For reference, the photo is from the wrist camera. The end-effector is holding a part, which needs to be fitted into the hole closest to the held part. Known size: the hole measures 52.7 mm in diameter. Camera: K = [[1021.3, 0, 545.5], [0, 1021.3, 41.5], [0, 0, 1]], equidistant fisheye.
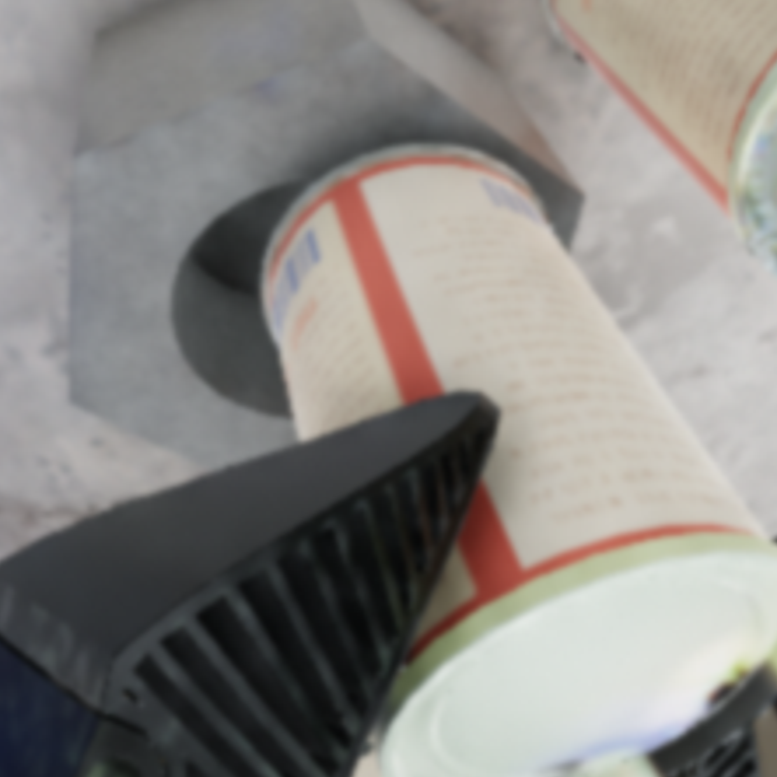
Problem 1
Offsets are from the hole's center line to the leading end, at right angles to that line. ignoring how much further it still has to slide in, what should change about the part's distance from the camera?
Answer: make it farther

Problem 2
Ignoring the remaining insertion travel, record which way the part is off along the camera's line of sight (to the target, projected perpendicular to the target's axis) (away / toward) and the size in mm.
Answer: Toward, 4.4 mm

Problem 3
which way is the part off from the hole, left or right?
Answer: right

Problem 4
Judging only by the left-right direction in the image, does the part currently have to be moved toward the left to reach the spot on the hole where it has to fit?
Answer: Yes

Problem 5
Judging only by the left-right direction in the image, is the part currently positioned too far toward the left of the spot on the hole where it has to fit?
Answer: No
